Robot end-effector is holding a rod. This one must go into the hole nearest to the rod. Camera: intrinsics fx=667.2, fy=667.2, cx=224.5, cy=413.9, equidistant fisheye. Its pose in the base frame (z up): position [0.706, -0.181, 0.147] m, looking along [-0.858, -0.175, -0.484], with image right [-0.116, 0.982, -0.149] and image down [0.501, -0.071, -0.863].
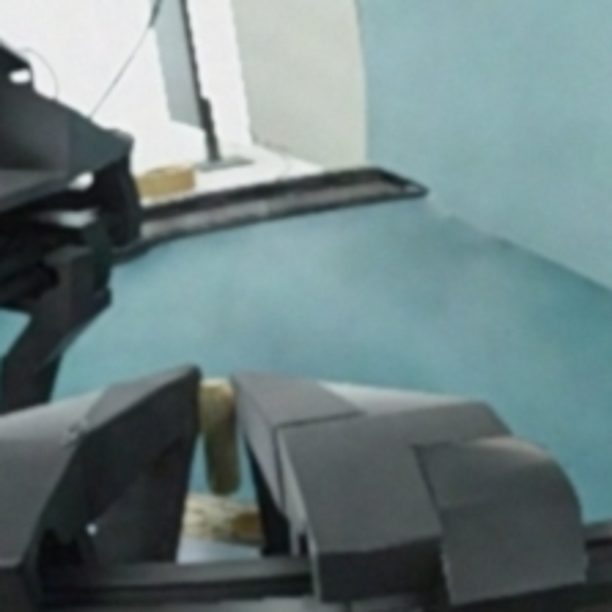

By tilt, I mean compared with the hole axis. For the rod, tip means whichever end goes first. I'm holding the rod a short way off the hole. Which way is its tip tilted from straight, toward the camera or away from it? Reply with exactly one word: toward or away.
toward

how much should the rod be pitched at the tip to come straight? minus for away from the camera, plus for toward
-17.1°

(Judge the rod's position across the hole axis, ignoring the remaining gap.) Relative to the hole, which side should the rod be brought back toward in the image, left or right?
Right

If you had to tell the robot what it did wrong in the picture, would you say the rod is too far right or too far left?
I'd say it's too far left.

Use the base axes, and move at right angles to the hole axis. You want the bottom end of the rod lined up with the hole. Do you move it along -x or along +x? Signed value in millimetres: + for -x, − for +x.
-2.3

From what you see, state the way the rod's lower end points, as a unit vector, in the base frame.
[0.30, -0.02, -0.95]

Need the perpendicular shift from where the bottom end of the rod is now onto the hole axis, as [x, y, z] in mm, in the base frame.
[2.3, 4.4, 0.0]

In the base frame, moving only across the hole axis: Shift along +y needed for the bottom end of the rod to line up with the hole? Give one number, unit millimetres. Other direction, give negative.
4.4

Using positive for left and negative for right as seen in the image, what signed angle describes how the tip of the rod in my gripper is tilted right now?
4.6°

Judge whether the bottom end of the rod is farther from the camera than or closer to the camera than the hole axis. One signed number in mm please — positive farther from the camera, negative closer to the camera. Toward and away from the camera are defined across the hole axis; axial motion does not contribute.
3.1

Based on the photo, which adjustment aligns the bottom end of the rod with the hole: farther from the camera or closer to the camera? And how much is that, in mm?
closer, 3.1 mm
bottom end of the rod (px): (225, 492)
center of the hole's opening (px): (248, 523)
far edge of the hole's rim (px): (245, 512)
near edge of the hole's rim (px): (250, 534)
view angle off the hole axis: 51.6 degrees
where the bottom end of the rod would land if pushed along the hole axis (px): (229, 517)
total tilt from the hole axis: 17.7 degrees
